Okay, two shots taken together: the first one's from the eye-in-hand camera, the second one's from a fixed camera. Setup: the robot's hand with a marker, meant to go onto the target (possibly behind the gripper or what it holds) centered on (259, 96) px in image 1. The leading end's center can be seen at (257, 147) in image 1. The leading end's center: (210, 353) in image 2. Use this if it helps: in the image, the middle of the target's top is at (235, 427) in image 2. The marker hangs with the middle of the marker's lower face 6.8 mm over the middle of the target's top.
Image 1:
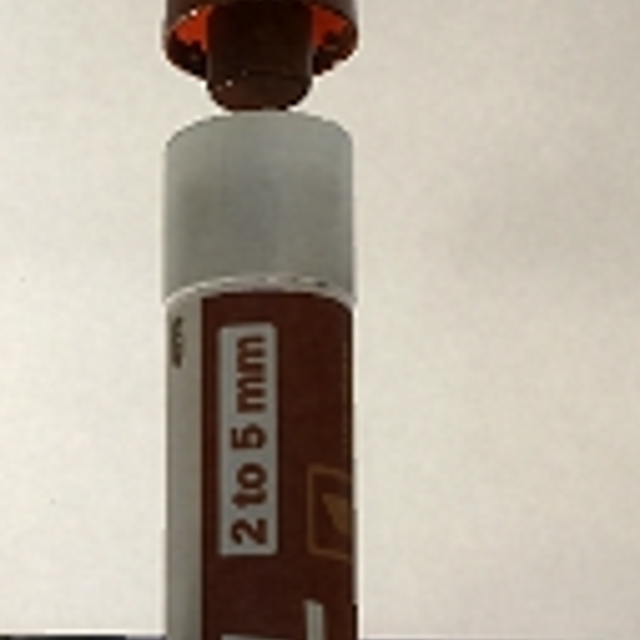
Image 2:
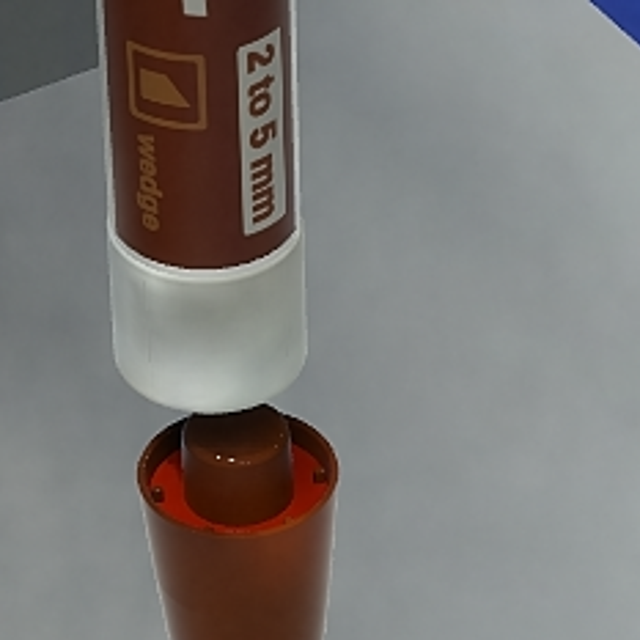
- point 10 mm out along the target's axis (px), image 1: (258, 193)
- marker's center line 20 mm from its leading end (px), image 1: (258, 351)
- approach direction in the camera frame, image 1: [0.03, -0.98, 0.18]
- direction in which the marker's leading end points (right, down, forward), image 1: [0.02, -0.99, 0.17]
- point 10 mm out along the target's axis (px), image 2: (230, 344)
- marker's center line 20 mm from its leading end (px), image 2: (203, 183)
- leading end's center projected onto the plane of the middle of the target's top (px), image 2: (214, 409)
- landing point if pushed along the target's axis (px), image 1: (258, 80)
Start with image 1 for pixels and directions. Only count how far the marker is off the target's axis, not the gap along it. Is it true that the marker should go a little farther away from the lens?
Yes
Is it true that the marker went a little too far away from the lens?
No
